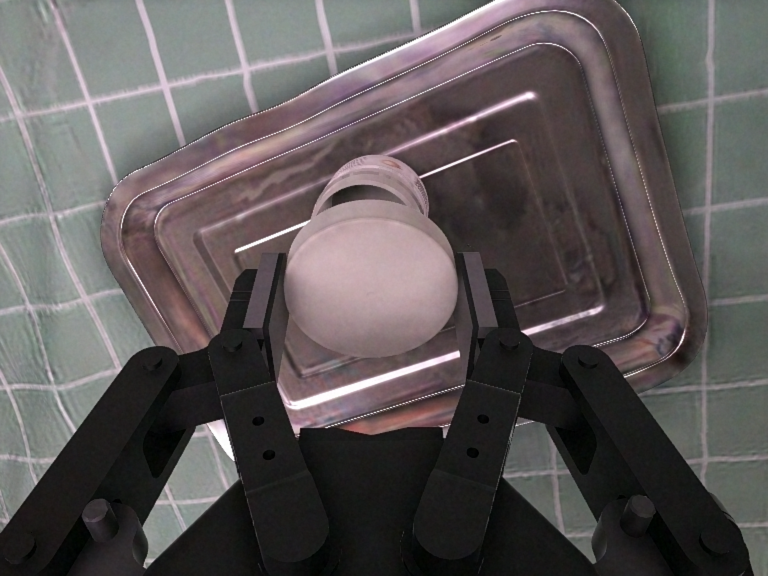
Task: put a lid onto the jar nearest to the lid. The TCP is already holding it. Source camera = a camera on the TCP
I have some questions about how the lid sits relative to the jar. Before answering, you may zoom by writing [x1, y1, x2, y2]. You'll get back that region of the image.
[210, 70, 570, 430]
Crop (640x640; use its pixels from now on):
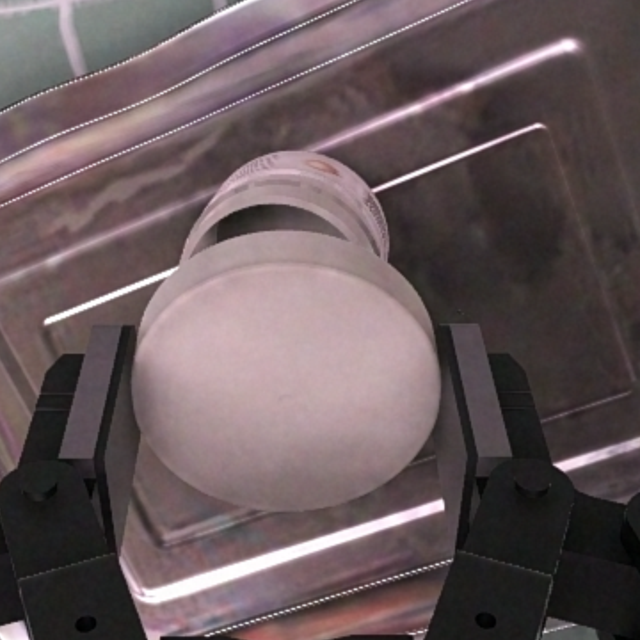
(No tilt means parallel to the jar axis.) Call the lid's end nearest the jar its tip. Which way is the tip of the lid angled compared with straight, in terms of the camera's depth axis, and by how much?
Toward the camera, 11°
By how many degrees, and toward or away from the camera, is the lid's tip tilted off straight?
11 degrees, toward the camera.
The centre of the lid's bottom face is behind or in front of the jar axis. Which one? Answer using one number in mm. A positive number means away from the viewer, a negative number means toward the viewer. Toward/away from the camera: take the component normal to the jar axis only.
-8
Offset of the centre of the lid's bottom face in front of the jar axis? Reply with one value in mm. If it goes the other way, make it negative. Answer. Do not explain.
8
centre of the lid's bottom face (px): (286, 360)
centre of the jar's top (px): (275, 295)
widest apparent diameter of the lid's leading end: 299 px
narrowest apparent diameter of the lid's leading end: 242 px
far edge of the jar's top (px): (245, 383)
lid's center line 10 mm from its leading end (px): (286, 394)
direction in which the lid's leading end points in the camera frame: [-0.01, -0.60, 0.80]
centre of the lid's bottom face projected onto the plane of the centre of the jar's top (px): (314, 271)
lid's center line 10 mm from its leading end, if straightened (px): (279, 383)
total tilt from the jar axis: 15°
